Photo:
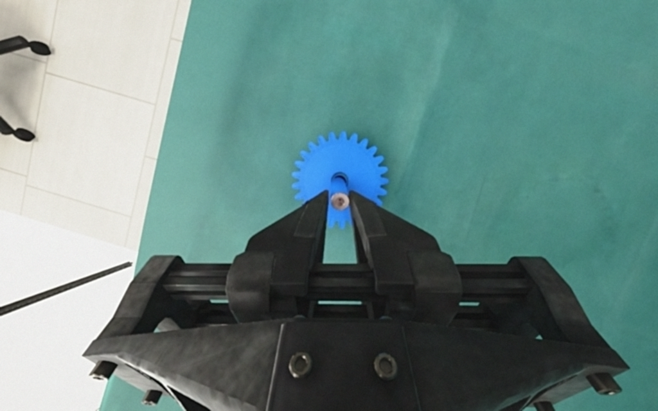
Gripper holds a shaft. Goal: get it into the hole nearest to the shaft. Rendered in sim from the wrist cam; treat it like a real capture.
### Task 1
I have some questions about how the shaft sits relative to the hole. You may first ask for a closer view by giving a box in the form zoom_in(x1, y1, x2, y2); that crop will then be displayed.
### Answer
zoom_in(300, 160, 400, 260)
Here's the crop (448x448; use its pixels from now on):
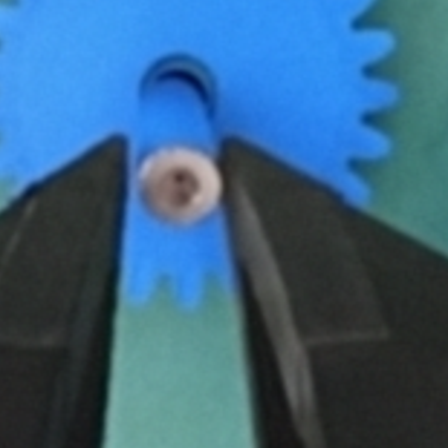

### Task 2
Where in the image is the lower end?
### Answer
(170, 109)

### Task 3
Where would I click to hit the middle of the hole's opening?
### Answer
(178, 93)

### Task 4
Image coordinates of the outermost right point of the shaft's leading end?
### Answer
(203, 109)

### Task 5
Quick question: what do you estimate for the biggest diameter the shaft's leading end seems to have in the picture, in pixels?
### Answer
65 px

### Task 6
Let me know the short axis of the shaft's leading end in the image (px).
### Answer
63 px

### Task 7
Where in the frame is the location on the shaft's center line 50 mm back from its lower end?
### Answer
(180, 187)

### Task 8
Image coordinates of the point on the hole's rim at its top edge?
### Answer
(178, 56)

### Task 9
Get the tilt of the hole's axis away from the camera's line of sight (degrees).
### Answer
2°

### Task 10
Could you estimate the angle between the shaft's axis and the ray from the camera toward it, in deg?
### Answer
12°

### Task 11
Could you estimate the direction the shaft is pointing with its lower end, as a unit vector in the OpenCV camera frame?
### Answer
[0.01, -0.30, 0.95]

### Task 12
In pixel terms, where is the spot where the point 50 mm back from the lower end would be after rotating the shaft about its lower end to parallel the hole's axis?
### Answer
(169, 105)

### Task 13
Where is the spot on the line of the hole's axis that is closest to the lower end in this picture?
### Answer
(178, 92)

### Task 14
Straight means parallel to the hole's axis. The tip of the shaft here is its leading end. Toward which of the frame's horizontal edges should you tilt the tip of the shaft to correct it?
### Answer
Toward the bottom edge

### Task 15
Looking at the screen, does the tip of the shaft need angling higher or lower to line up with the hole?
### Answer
Lower

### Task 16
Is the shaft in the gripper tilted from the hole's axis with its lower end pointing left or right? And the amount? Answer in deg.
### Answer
left, 2°

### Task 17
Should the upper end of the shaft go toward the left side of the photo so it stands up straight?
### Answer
Yes

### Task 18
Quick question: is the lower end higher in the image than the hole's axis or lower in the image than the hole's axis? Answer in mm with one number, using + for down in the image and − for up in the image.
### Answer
3

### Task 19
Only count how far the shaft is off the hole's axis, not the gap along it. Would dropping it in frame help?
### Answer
No
